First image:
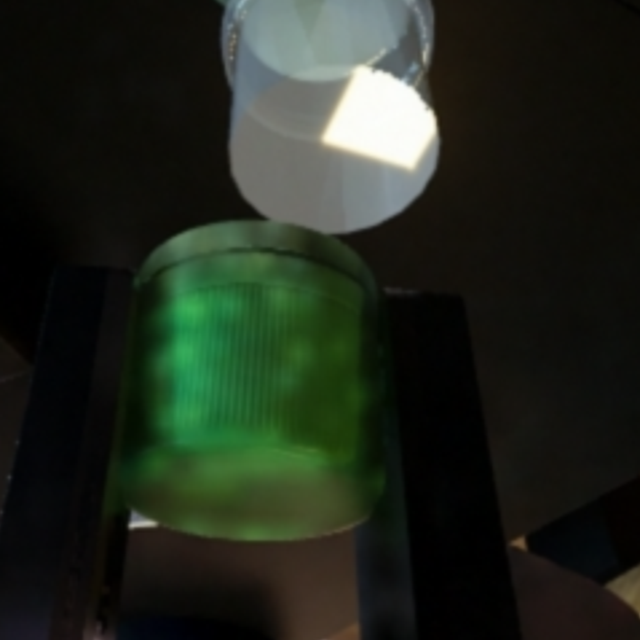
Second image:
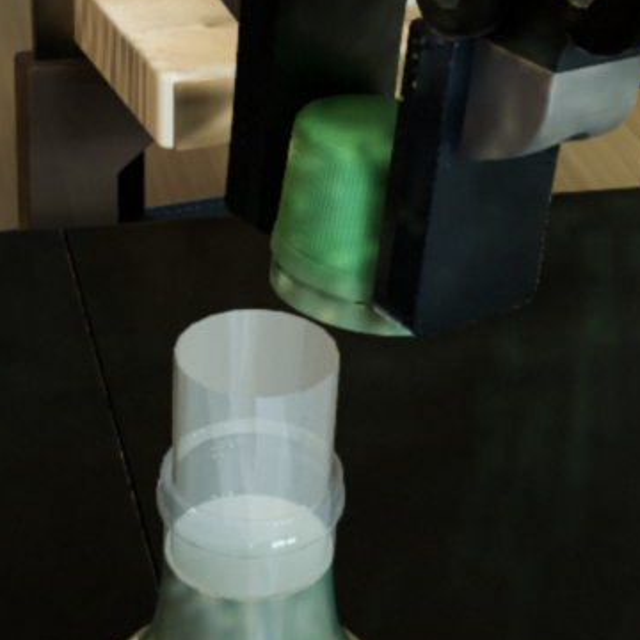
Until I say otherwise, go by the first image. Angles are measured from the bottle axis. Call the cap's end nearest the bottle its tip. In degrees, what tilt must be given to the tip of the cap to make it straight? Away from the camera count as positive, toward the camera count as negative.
+8.2°
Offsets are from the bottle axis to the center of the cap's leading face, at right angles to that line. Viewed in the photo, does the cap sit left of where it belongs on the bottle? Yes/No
Yes
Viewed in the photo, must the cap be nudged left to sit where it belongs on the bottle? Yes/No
No
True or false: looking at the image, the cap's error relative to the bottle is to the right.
False
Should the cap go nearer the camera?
Yes
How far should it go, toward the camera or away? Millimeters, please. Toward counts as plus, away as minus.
+11.1 mm
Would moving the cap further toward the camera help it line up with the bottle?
Yes
